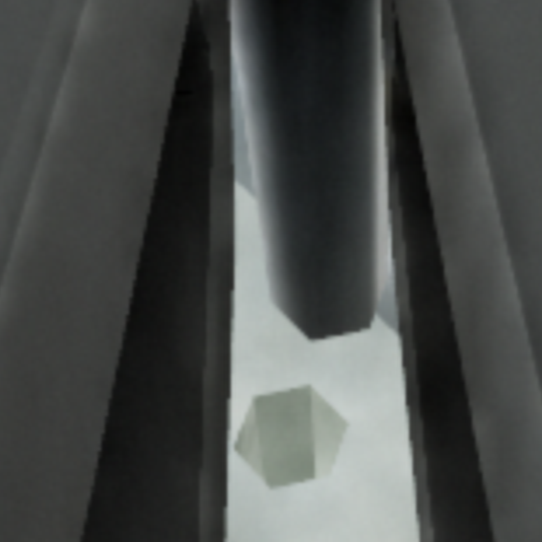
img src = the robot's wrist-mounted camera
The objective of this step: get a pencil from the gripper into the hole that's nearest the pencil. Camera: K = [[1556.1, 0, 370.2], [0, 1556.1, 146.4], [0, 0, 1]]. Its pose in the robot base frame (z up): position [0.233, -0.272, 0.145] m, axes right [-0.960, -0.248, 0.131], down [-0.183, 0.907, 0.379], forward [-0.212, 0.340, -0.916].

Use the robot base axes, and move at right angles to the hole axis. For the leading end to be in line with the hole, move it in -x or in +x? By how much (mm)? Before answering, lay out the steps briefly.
Move right ≈ -3.2 mm, along [-0.96, -0.29, 0.06]
Move away from the camera ≈ -0.4 mm, along [0.10, -0.54, -0.84]
x: -3.2 × -0.96 + -0.4 × 0.1 = 3.0 mm
Final answer: +x, 3.0 mm
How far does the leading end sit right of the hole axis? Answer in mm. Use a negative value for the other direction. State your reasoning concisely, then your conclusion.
Leading end at (329, 290), hole at (290, 435)
Gap along the axis ≈ 20.9 mm
Pushed straight in, it lands at (333, 427)
Its miss has a component of 43.4 px right
Scale that way ≈ 13.43 px/mm
Offset = 43.4 / 13.43 = 3.2 mm
Final answer: +3.2
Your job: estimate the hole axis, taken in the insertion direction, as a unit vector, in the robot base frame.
[-0.27, 0.79, -0.54]
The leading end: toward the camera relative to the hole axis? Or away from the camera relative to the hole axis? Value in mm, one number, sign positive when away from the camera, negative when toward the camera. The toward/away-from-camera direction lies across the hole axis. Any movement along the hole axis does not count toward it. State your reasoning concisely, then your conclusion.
Leading end at (329, 290), hole at (290, 435)
Gap along the axis ≈ 20.9 mm
Pushed straight in, it lands at (333, 427)
Its miss has a component of 5.4 px away from the camera
Scale that way ≈ 12.44 px/mm
Offset = 5.4 / 12.44 = 0.4 mm
Final answer: +0.4
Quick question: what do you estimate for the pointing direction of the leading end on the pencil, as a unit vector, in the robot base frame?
[-0.28, 0.75, -0.60]
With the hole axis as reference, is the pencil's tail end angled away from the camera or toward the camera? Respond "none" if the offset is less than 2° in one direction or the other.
toward
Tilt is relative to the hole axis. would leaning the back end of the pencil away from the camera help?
yes
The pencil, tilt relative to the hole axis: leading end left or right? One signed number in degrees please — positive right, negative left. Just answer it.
+1
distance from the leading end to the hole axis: 3.3 mm
